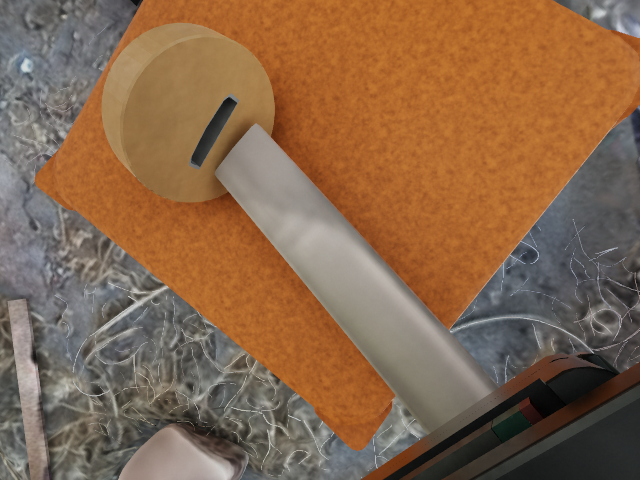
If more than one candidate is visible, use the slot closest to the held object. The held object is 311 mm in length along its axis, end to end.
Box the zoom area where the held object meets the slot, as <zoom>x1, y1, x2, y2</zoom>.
<zoom>120, 30, 420, 330</zoom>
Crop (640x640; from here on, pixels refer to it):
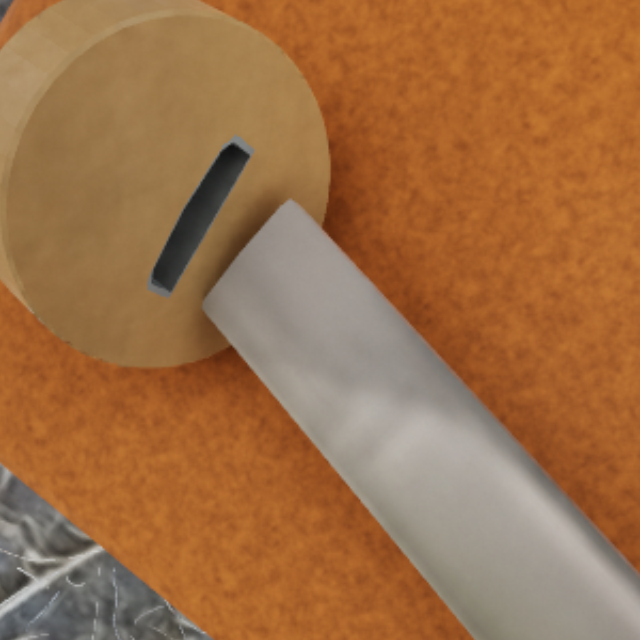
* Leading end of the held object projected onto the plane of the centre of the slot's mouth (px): (235, 247)

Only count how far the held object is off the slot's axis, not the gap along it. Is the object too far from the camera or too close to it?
Too far from the camera, by 11.3 mm.
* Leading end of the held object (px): (247, 255)
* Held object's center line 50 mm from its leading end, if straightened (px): (431, 390)

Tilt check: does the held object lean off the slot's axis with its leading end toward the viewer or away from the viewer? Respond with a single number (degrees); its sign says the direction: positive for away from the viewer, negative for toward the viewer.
-10
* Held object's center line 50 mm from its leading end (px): (407, 442)
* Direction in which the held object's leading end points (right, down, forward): [-0.64, -0.74, 0.21]
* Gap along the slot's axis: 3.9 mm

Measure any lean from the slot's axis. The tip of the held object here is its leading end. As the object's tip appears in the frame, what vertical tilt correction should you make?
Tip tilted down
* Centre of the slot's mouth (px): (197, 217)
